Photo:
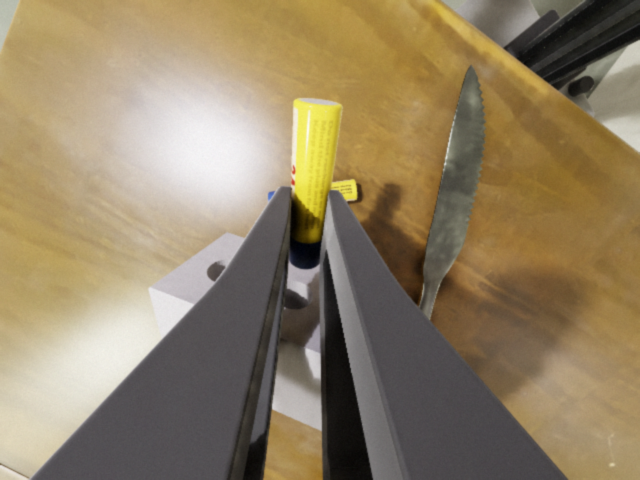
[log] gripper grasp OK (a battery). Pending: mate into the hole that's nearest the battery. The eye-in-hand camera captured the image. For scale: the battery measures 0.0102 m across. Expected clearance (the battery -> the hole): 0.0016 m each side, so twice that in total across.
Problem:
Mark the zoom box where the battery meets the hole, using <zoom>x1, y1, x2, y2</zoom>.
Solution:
<zoom>200, 140, 400, 340</zoom>
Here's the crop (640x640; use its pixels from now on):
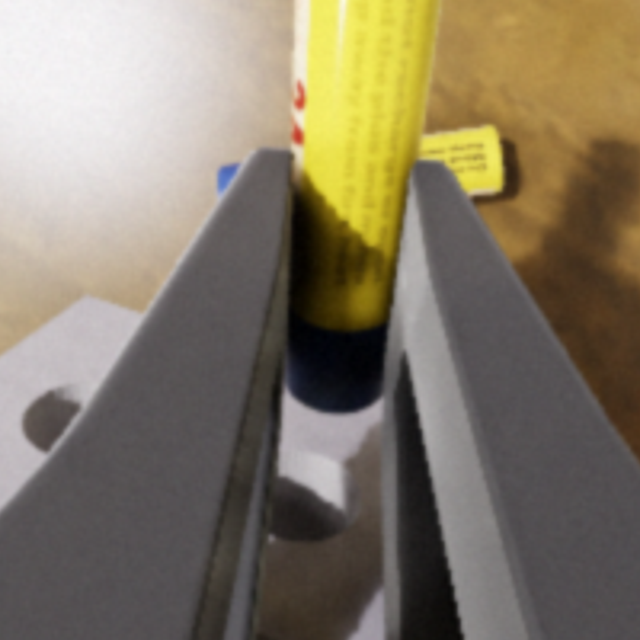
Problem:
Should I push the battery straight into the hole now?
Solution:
Not yet. Tilt the battery's back end 4° right and 5° farther from the camera, pivoting on its leading end. Shift the battery 1.7 mm left. Then slide it straight in.
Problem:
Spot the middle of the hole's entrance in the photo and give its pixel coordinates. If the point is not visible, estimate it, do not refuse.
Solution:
(300, 493)
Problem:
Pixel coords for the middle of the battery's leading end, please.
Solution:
(334, 387)
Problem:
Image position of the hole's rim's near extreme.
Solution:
(291, 541)
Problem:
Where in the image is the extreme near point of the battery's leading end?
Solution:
(329, 424)
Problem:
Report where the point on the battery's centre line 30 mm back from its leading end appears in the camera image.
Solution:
(361, 90)
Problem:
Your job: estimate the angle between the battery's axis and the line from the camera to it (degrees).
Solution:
48°
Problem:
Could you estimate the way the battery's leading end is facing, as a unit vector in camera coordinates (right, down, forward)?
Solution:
[-0.10, 0.80, 0.59]
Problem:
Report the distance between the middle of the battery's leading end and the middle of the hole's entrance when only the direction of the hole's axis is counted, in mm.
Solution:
14.4 mm
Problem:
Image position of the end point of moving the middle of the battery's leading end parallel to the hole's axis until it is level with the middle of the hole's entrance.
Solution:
(316, 493)
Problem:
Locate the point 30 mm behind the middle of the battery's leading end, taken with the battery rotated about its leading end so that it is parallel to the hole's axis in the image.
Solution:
(389, 84)
